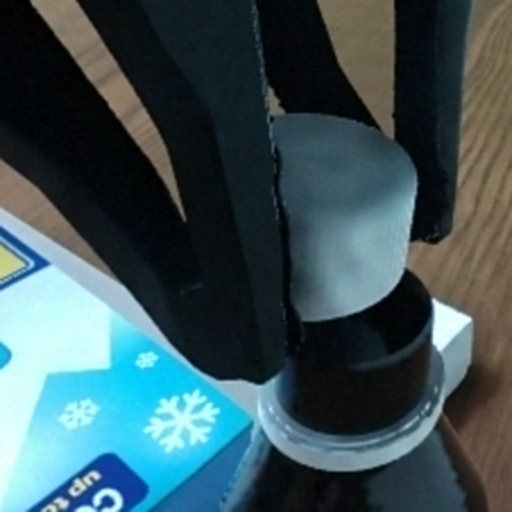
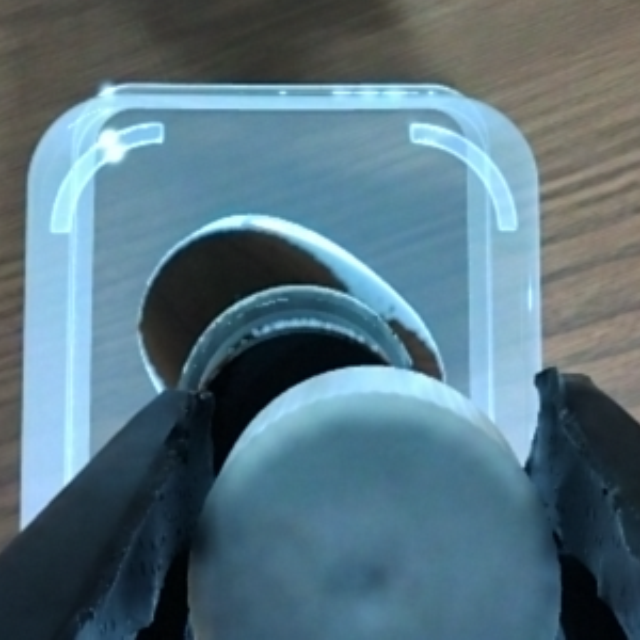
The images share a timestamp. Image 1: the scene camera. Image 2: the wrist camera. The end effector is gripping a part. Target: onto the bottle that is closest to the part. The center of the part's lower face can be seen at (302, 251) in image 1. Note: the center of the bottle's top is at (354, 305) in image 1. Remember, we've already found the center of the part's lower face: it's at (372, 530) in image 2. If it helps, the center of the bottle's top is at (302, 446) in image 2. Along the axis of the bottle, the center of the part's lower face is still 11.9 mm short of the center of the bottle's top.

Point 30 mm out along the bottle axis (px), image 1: (356, 138)
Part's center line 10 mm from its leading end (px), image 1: (309, 193)
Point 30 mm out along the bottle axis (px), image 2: (312, 557)
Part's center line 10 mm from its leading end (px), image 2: (373, 566)
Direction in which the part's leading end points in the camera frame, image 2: [0.03, 0.11, 0.99]
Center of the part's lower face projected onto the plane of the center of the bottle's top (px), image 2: (361, 489)
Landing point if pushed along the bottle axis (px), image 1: (303, 314)
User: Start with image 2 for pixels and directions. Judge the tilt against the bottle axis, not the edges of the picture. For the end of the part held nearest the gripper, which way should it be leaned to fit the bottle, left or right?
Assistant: right
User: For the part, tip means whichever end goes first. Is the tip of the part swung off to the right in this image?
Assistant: Yes.
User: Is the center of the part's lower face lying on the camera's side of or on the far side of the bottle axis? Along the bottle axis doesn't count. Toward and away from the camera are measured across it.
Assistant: Far side
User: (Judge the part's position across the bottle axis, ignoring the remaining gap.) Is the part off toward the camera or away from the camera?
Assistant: away from the camera
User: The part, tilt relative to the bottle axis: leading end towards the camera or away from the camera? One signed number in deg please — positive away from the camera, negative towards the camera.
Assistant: 5
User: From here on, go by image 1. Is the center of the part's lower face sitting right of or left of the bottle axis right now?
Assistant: Left
